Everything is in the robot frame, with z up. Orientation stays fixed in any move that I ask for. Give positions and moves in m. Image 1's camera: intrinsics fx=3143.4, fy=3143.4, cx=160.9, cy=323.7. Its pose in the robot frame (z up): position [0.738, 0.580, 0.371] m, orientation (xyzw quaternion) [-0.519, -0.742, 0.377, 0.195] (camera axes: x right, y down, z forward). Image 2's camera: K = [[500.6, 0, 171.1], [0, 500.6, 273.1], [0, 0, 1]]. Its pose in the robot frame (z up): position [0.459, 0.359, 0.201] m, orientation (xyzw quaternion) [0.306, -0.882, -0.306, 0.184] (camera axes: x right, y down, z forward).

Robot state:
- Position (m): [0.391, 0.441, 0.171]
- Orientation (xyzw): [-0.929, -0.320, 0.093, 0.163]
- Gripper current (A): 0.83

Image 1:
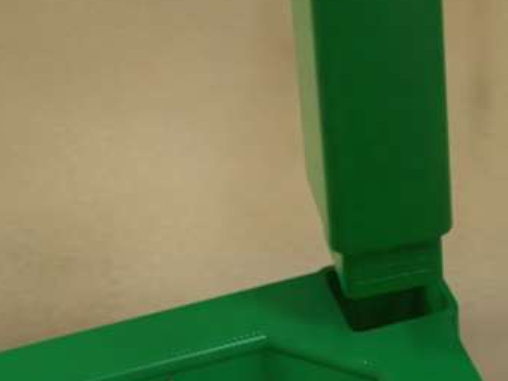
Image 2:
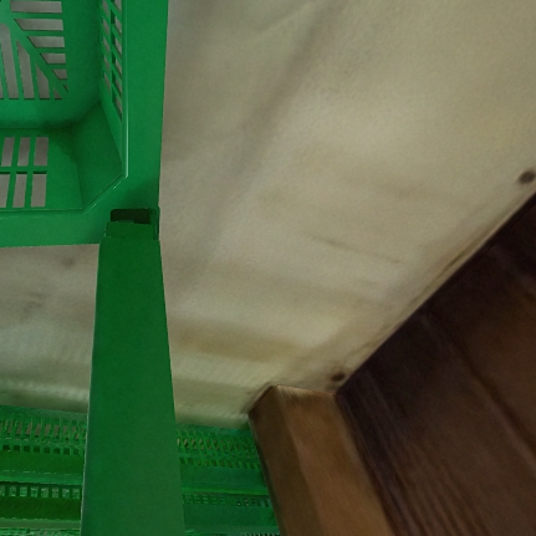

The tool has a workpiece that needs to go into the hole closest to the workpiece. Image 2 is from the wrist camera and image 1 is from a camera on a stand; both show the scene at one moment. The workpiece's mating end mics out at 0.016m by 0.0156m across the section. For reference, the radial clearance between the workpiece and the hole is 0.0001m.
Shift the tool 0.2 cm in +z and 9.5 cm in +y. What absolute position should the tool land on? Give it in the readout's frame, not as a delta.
[0.391, 0.536, 0.173]
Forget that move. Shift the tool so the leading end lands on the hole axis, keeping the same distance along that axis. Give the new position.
[0.388, 0.440, 0.171]
